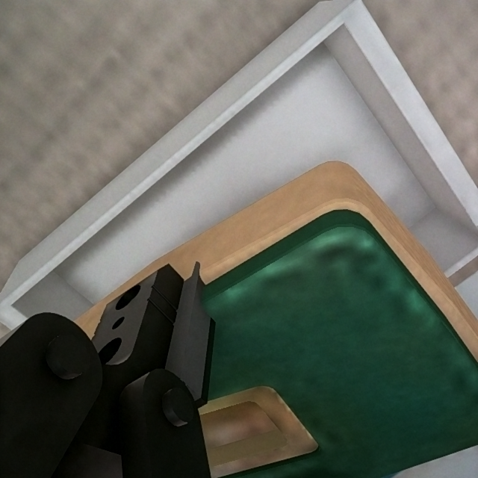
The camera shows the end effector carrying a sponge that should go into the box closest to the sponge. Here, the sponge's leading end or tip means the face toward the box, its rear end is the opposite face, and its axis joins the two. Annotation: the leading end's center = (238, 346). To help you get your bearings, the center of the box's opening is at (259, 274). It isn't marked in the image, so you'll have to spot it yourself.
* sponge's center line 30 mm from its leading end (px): (228, 438)
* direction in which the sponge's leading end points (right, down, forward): [0.08, -0.51, 0.86]
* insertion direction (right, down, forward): [-0.14, -0.40, 0.90]
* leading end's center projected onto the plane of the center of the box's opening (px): (229, 306)

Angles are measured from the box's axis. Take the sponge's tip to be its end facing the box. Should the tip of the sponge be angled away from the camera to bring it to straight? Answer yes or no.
yes

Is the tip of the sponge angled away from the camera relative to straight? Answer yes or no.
no

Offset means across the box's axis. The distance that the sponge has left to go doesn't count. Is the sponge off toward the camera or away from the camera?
away from the camera

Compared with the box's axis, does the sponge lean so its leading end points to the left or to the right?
right

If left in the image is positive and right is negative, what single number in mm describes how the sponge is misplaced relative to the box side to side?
+12.0 mm

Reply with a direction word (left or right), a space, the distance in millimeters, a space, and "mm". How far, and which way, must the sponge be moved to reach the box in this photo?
right 12.0 mm
